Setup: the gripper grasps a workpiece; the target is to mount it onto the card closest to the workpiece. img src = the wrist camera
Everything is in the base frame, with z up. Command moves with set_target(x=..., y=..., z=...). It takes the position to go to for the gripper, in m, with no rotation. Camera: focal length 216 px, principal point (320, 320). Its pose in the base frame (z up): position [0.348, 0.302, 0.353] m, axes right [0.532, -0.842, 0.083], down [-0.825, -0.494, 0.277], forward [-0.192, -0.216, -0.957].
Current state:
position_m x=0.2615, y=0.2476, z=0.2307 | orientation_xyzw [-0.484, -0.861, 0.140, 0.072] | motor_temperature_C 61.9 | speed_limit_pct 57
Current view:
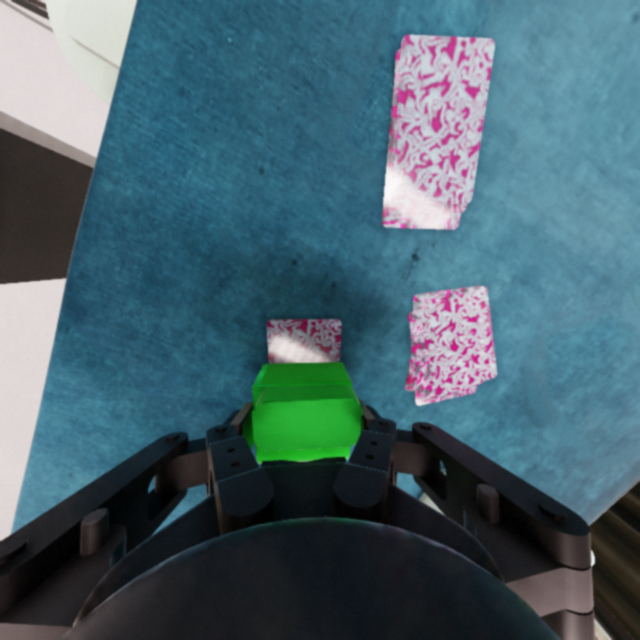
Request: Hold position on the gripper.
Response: set_target(x=0.2615, y=0.2476, z=0.2307)
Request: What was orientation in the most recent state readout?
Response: [-0.484, -0.861, 0.140, 0.072]
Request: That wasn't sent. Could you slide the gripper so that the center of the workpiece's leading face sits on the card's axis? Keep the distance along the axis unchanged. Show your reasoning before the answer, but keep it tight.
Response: Now at x=0.2615, y=0.2476, z=0.2307
Move by x=0.0179, y=0.0099, z=0.0000
x: 0.2615 + 0.0179 = 0.2794
y: 0.2476 + 0.0099 = 0.2575
z: 0.2307 + 0.0000 = 0.2307
=> set_target(x=0.2794, y=0.2575, z=0.2307)
